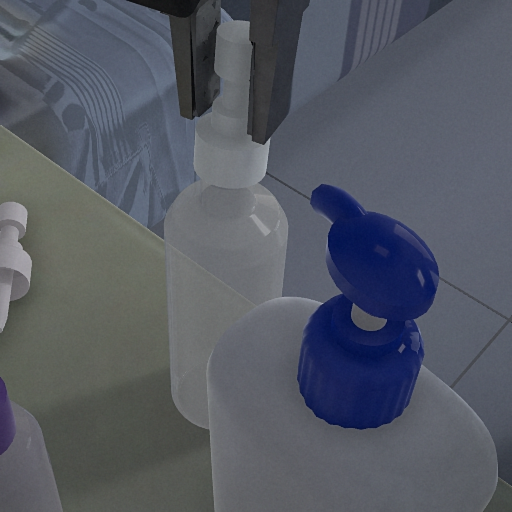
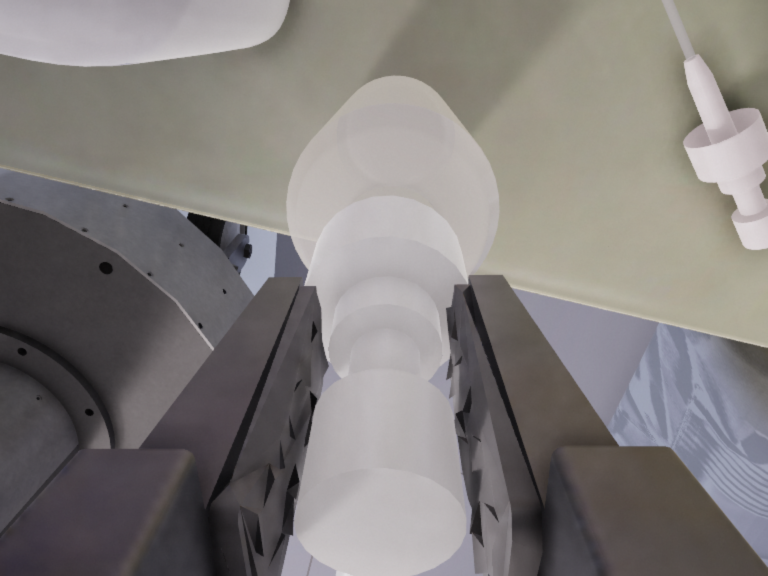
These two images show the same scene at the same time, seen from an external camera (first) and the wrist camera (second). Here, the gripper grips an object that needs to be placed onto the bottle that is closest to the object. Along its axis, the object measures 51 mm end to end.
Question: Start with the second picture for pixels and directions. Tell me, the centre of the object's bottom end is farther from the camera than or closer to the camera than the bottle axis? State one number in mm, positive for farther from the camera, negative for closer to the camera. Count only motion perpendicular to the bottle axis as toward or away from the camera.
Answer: 0.6

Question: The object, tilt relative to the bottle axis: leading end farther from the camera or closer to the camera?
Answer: closer

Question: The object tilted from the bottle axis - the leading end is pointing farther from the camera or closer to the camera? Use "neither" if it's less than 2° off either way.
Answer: closer
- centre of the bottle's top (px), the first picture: (227, 199)
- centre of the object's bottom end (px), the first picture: (229, 167)
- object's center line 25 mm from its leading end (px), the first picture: (237, 103)
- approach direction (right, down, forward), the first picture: [-0.05, 0.68, 0.73]
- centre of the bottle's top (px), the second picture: (391, 233)
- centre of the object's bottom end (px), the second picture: (388, 264)
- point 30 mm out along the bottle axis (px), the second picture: (388, 299)
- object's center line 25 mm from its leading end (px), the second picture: (383, 359)
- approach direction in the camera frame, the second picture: [0.03, -0.41, 0.91]
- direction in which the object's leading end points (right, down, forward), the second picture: [0.03, -0.54, 0.84]
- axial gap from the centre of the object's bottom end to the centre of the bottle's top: 14.7 mm
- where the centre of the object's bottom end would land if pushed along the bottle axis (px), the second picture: (389, 236)
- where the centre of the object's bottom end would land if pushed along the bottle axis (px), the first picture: (228, 199)
